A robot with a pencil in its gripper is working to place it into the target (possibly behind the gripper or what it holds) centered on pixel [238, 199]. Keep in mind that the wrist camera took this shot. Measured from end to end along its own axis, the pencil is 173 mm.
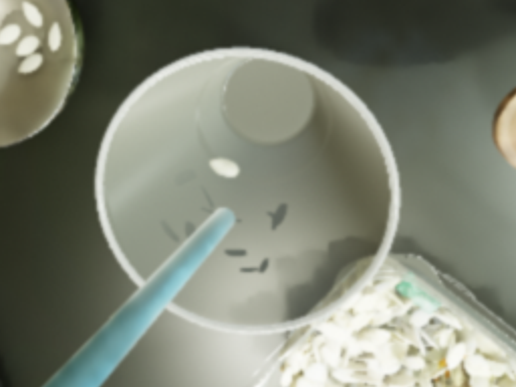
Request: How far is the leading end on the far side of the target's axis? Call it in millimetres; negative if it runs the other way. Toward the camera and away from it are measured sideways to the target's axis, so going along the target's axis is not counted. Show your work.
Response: Leading end at (225, 217), target at (238, 199)
Gap along the axis ≈ 9.7 mm
Pushed straight in, it lands at (229, 205)
Its miss has a component of 8.8 px further from the camera
Scale that way ≈ 2.88 px/mm
Offset = 8.8 / 2.88 = 3.1 mm
Final answer: 3.1
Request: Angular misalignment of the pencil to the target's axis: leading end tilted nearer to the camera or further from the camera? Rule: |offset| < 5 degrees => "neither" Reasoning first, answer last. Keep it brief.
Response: Leading end at (225, 217)
50 mm back along its center line: (165, 283)
If it were straight, that would be at (197, 302)
The difference has a component of 5.6 px nearer to the camera
At about 3.89 px/mm, that's 5.6 / 3.89 = 1.4 mm
Its back end leans asin(1.4 / 50) = 2° that way, so its leading end points further from the camera
Final answer: neither
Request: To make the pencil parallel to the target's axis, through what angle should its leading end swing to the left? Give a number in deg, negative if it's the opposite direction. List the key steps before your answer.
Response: Leading end at (225, 217)
50 mm back along its center line: (165, 283)
If it were straight, that would be at (197, 302)
The difference has a component of 36.4 px to the left
At about 4.42 px/mm, that's 36.4 / 4.42 = 8.2 mm
Its back end leans asin(8.2 / 50) = 9° that way, so its leading end points to the right
Final answer: 9
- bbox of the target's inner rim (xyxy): [102, 56, 391, 329]
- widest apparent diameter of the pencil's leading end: 22 px
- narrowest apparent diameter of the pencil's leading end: 20 px
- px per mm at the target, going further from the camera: 2.9
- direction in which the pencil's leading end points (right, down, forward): [0.36, -0.15, 0.92]
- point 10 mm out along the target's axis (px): (235, 211)
